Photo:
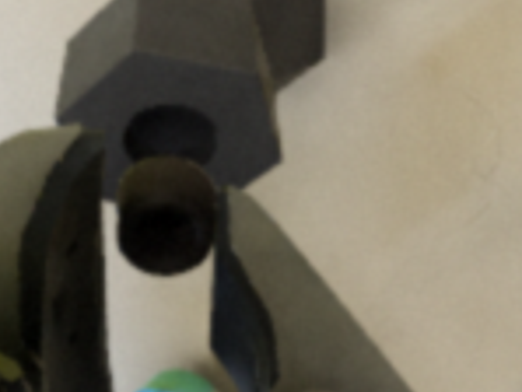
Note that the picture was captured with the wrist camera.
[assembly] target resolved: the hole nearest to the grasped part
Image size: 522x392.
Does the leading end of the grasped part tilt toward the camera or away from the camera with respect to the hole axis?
away
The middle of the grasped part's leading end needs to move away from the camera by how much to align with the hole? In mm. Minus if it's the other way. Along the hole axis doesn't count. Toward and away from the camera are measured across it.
3.4
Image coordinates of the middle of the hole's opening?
(170, 141)
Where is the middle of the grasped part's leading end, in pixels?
(166, 198)
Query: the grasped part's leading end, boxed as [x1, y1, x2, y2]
[115, 155, 216, 239]
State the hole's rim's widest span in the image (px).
95
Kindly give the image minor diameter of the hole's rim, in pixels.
70
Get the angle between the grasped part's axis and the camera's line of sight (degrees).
33
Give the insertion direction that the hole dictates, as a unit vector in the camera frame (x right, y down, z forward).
[0.03, -0.78, 0.62]
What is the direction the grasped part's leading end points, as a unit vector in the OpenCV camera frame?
[0.03, -0.63, 0.78]
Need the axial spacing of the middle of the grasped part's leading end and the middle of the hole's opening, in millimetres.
17.9
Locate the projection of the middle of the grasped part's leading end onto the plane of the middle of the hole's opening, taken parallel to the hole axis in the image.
(167, 127)
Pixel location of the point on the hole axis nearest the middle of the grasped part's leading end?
(169, 213)
